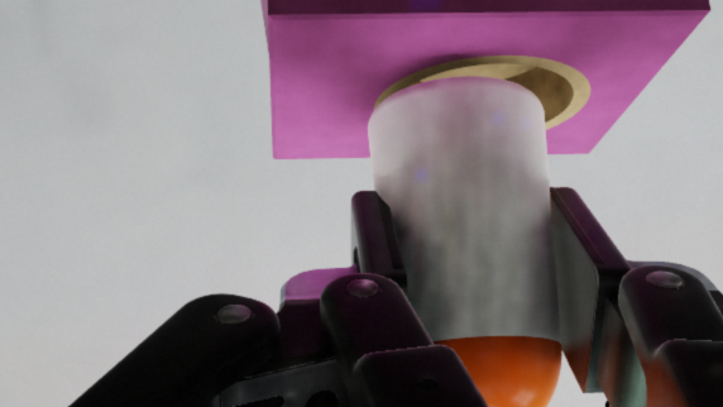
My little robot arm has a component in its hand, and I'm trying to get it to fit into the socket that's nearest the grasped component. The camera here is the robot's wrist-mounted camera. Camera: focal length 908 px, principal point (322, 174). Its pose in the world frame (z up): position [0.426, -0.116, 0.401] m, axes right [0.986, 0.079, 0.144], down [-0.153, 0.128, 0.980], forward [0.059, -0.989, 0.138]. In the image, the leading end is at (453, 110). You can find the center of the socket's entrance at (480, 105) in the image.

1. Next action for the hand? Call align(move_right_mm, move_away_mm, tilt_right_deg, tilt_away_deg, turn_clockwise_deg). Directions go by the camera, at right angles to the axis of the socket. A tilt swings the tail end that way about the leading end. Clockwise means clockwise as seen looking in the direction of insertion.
align(5.2, 7.9, 0, 1, 0)
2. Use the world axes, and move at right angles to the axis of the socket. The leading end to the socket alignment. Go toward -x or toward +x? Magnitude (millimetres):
+x, 6.6 mm
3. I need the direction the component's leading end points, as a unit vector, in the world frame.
[0.13, -0.48, -0.87]
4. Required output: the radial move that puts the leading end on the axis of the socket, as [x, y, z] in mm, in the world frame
[6.6, -5.5, 3.9]
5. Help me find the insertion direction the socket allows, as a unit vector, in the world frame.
[0.13, -0.47, -0.88]
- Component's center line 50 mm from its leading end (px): (478, 372)
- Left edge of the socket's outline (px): (390, 115)
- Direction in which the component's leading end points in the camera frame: [-0.03, -0.93, 0.36]
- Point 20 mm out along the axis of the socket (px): (490, 199)
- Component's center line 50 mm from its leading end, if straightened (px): (478, 372)
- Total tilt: 1 deg
